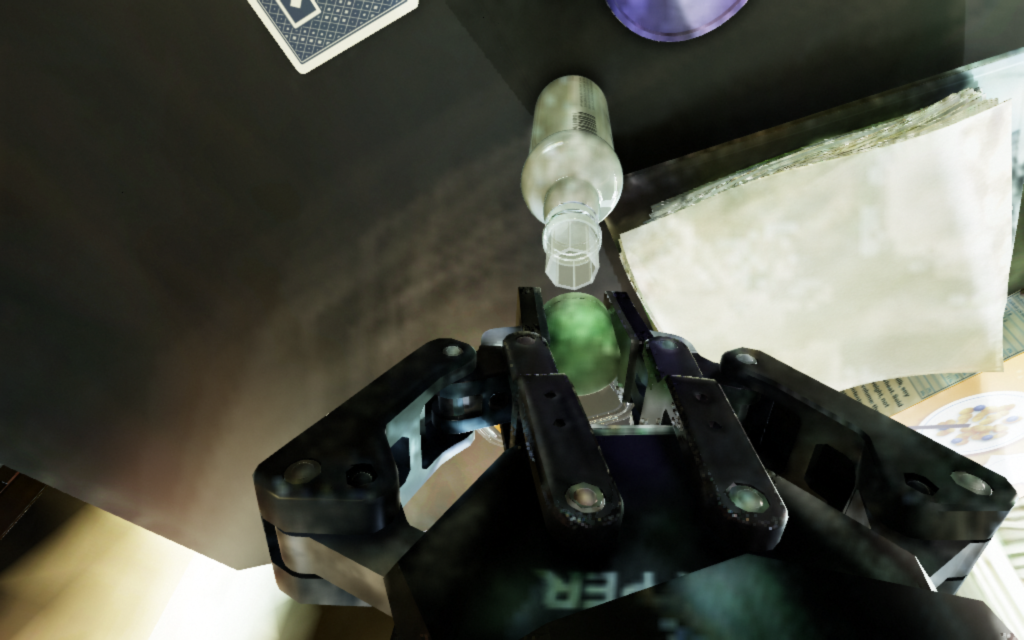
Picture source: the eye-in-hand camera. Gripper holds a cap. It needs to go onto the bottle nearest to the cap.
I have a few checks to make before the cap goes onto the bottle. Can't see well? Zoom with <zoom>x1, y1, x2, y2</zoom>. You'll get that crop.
<zoom>440, 180, 650, 390</zoom>
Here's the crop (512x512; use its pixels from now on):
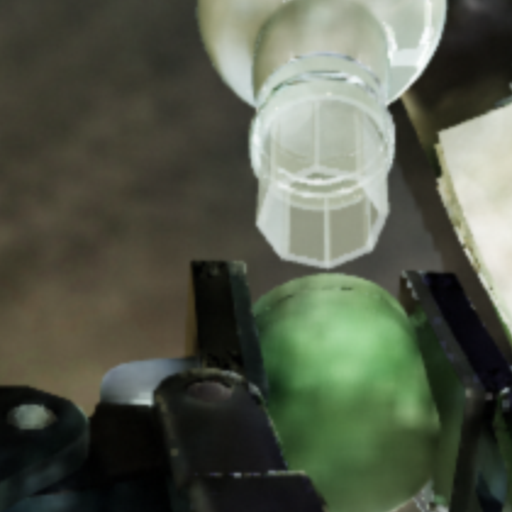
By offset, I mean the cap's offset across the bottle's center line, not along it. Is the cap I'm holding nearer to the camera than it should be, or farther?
It's nearer than it should be.
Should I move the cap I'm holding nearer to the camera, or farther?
I should move it farther.
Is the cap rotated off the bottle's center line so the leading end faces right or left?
left
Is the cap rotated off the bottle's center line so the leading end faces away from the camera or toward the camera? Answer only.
away
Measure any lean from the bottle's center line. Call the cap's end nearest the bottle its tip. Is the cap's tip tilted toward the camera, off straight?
No.
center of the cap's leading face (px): x=322, y=347
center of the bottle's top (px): x=321, y=218
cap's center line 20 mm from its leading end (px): x=340, y=443
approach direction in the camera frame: [0.08, -0.68, 0.72]
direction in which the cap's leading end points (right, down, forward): [-0.02, -0.60, 0.80]
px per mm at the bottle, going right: 6.4
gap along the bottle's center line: 3.13 cm
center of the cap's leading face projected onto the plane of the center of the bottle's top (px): x=321, y=210
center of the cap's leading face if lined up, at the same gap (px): x=322, y=356
